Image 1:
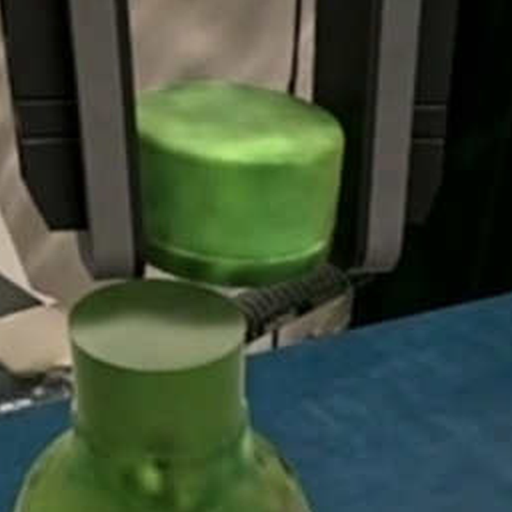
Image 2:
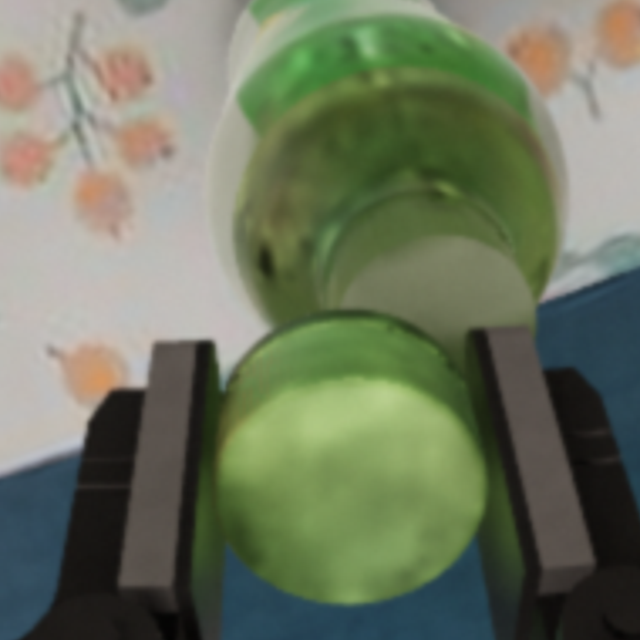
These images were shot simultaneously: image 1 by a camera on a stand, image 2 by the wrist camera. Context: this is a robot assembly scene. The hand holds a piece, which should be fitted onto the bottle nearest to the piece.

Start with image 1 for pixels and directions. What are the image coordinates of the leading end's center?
(228, 239)
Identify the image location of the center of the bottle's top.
(157, 320)
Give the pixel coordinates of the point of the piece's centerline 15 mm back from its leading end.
(234, 130)
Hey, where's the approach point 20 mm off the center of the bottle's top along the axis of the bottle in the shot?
(152, 178)
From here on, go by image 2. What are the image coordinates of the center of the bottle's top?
(437, 331)
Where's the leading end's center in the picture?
(346, 424)
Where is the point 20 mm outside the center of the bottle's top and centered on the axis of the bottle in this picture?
(463, 407)
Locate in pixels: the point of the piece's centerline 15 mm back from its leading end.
(350, 491)
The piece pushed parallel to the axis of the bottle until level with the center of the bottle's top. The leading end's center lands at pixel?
(341, 395)
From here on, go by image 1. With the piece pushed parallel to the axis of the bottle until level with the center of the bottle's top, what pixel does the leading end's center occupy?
(227, 287)
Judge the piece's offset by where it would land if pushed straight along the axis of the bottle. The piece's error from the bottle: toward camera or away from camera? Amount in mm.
Away from camera, 10 mm.
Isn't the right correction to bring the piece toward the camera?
Yes
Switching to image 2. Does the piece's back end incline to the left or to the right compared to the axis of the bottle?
left
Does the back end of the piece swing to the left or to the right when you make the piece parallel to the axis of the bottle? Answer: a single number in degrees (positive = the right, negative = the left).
2
